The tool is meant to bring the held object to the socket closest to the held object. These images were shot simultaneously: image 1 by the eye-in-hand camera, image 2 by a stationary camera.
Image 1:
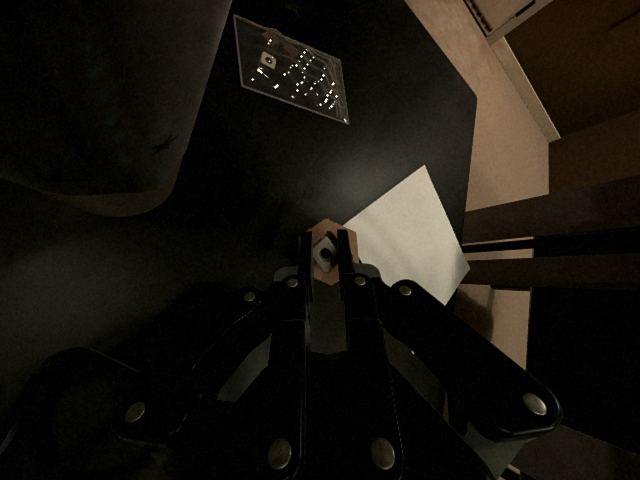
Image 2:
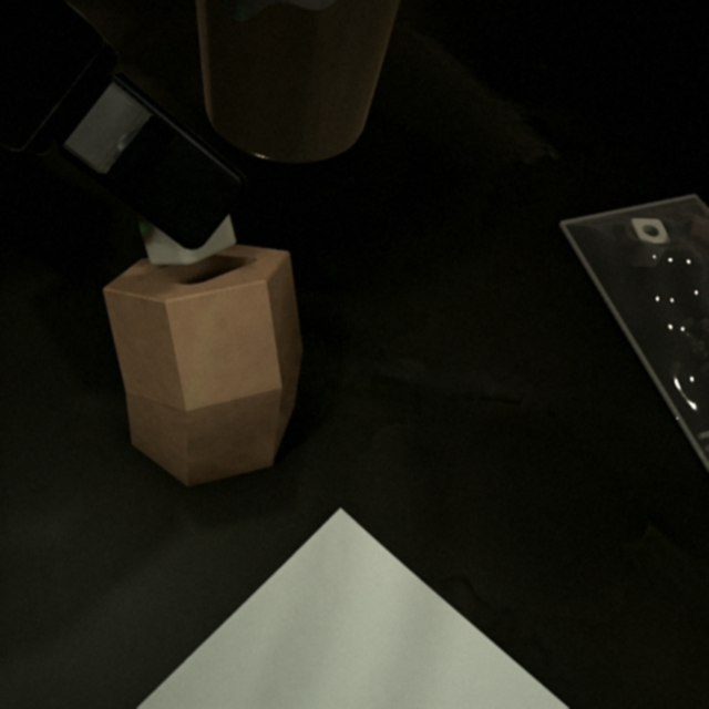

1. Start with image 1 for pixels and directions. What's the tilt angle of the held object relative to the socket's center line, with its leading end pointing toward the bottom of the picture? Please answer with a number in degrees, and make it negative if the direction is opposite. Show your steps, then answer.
Leading end at [325, 252]
10 mm back along its center line: [325, 253]
If it were straight, that would be at [325, 252]
The difference has a component of 1.3 px toward the bottom of the picture
At about 1.6 px/mm, that's 1.3 / 1.6 = 0.8 mm
Its rear end leans asin(0.8 / 10) = 5° that way, so its leading end points toward the top of the picture
=> -5
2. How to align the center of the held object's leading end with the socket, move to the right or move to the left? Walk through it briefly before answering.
Leading end at [325, 252], socket at [328, 251]
Gap along the axis ≈ 3.2 mm
Pushed straight in, it lands at [325, 252]
Its miss has a component of 2.9 px to the left
Scale that way ≈ 1.46 px/mm
Offset = 2.9 / 1.46 = 2.0 mm
=> right
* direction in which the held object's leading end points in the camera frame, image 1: [0.03, -0.04, 1.00]
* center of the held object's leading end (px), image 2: [194, 254]
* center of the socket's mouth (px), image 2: [199, 268]
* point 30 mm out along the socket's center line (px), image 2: [177, 145]
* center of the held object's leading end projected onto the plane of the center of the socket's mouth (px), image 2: [196, 267]
